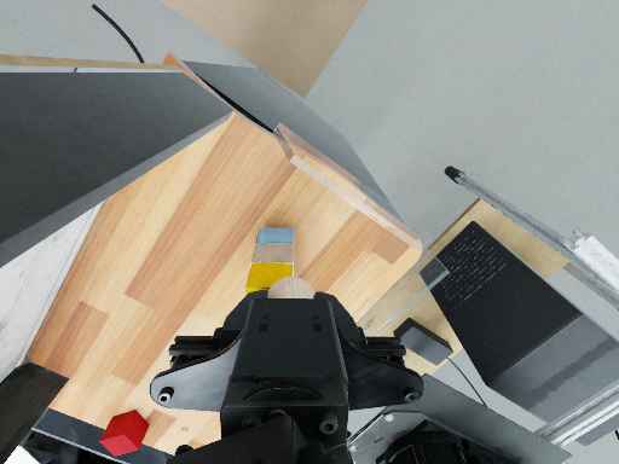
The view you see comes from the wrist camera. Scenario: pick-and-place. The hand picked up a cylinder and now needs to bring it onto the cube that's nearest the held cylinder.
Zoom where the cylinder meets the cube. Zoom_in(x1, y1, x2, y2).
zoom_in(190, 210, 370, 390)
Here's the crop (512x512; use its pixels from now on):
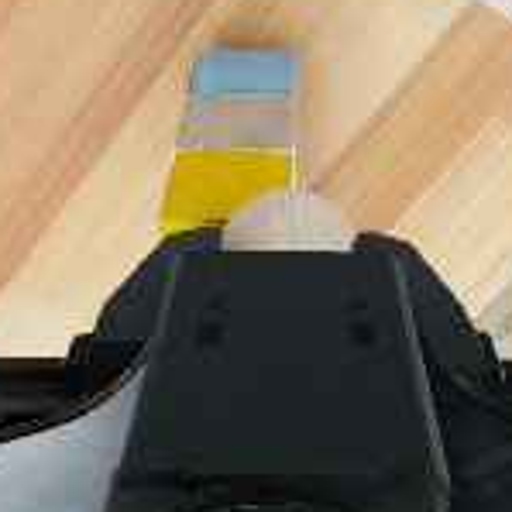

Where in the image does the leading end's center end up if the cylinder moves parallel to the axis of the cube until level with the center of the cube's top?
(289,233)

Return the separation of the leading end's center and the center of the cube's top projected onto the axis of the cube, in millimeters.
6.4

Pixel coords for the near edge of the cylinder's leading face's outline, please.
(294,188)

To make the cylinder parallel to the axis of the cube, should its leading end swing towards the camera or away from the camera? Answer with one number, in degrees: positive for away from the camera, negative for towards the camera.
-11

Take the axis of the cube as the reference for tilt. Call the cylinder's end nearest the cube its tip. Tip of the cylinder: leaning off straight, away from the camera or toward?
Away

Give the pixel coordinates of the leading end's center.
(288,251)

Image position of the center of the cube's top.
(223,273)

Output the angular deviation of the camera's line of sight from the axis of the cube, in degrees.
38

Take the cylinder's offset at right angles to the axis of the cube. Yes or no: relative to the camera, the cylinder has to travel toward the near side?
No

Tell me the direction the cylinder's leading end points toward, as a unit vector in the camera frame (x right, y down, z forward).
[-0.05, -0.25, 0.97]

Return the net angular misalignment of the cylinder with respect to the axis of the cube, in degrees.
11
